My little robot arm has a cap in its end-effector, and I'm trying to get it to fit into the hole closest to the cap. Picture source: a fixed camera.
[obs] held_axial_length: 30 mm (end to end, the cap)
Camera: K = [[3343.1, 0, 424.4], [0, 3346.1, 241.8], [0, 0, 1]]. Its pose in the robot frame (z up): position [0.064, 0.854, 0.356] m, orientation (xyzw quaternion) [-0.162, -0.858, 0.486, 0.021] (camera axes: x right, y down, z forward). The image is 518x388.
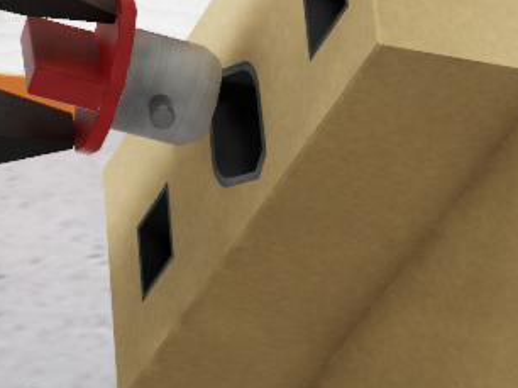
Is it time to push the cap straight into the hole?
No. Tilt the cap's rear end 5° down in the image and 8° toward the camera, pivoting on its leading end. Shift the cap 3.2 mm down in the image and 3.5 mm away from the camera. Then push it straight in.
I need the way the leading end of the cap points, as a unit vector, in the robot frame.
[-0.88, 0.17, -0.45]
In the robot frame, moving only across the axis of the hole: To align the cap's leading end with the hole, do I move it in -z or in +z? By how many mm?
-z, 3.9 mm
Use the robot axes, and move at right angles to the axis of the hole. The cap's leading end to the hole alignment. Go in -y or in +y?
-y
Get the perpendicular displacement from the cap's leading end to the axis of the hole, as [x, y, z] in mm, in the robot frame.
[1.9, -2.0, -3.9]
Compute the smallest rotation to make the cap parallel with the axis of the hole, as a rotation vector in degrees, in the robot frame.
[-4, 2, 9]
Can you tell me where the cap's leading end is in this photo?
(208, 100)
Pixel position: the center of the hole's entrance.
(235, 124)
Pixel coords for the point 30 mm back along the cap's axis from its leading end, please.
(29, 54)
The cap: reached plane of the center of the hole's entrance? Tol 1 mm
No
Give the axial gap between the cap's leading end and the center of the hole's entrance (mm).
6.5 mm
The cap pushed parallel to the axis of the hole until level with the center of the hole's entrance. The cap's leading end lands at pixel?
(245, 106)
